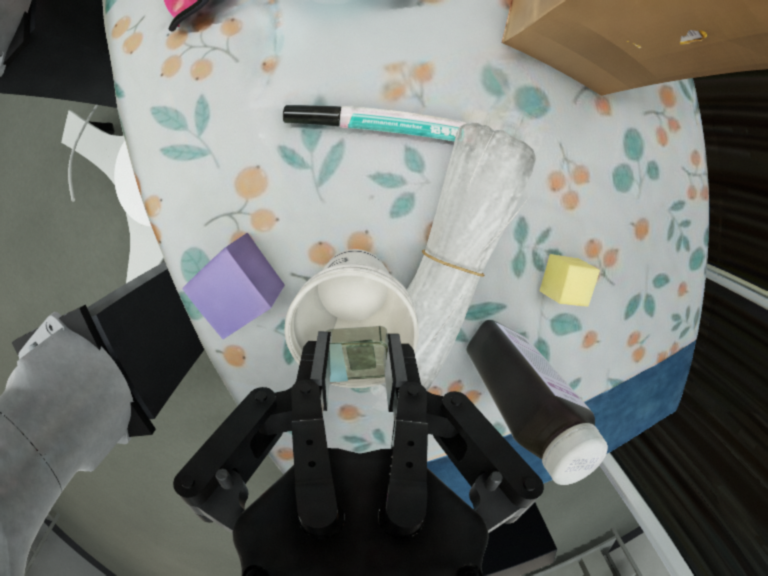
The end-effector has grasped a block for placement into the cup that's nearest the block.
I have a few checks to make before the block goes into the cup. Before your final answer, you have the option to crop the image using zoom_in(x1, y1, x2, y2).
zoom_in(210, 210, 480, 480)
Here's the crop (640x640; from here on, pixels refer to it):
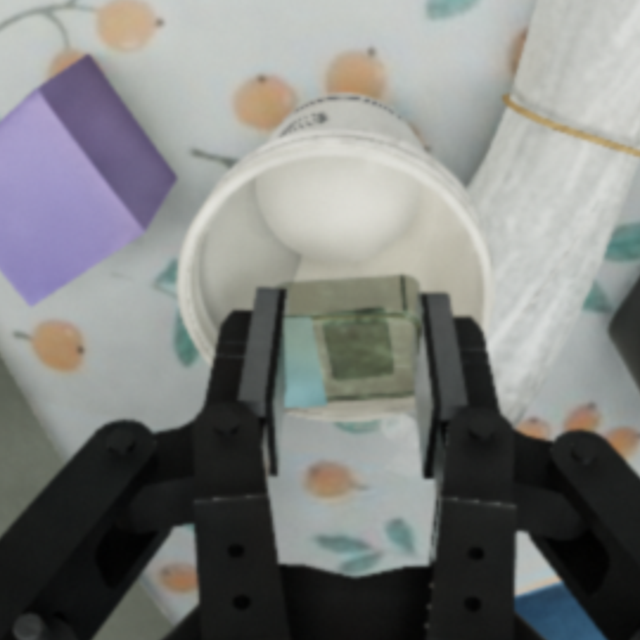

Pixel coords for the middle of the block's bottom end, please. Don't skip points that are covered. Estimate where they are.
[350, 320]

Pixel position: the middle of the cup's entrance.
[336, 299]

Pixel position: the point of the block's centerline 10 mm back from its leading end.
[350, 348]

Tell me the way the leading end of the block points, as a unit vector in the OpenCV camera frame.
[-0.05, -0.49, 0.87]

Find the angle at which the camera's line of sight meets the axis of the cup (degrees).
28°

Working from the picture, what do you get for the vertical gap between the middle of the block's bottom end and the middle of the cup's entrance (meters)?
0.0044 m

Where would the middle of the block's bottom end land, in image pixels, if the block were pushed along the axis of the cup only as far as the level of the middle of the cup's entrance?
[350, 311]

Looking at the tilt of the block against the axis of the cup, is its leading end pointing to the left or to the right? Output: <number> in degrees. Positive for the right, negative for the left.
1

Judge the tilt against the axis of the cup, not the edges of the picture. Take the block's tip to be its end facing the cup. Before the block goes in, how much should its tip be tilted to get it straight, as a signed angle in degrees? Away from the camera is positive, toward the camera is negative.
+10°

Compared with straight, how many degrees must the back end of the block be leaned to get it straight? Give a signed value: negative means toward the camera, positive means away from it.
-10°

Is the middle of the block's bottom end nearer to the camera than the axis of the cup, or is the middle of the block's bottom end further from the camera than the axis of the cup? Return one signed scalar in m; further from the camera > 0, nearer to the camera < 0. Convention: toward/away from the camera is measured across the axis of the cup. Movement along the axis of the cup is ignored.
0.0033

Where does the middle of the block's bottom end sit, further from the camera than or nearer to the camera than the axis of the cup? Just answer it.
further
